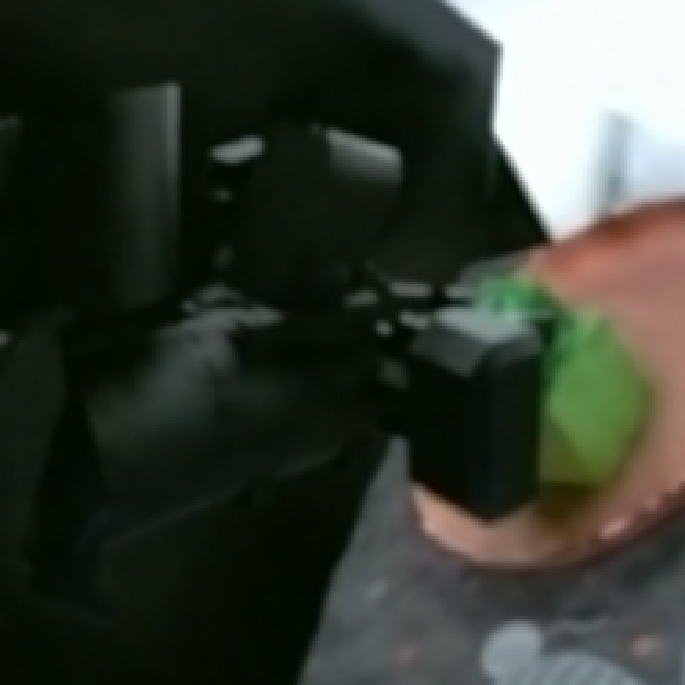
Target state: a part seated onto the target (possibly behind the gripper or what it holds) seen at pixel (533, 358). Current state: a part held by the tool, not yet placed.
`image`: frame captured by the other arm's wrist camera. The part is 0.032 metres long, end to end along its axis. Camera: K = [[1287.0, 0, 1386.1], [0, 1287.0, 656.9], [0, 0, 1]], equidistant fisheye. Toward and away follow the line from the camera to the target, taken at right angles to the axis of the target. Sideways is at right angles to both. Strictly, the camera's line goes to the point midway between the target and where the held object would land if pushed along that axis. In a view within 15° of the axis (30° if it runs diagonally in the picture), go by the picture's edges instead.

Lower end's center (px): (536, 352)
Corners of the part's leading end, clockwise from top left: (521, 316), (579, 318), (551, 390), (494, 386)
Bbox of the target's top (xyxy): [465, 311, 603, 410]
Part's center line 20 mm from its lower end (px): (510, 328)
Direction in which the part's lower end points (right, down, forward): [-0.03, 0.28, 0.96]
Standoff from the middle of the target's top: 6 mm
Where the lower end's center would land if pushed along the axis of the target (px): (542, 361)

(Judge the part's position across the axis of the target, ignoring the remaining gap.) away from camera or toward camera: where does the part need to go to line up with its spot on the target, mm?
away from camera, 6 mm

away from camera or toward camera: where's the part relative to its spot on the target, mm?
toward camera, 6 mm

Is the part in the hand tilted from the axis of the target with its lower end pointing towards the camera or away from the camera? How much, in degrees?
9 degrees away

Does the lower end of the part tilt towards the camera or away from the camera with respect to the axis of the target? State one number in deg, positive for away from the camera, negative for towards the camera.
9

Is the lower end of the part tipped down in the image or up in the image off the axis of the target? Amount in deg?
6 degrees up

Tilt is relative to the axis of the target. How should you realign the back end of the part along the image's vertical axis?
Tilt it up

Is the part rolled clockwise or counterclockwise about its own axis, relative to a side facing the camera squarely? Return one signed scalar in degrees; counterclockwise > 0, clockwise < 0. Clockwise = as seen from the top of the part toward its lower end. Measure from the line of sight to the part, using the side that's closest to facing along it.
28
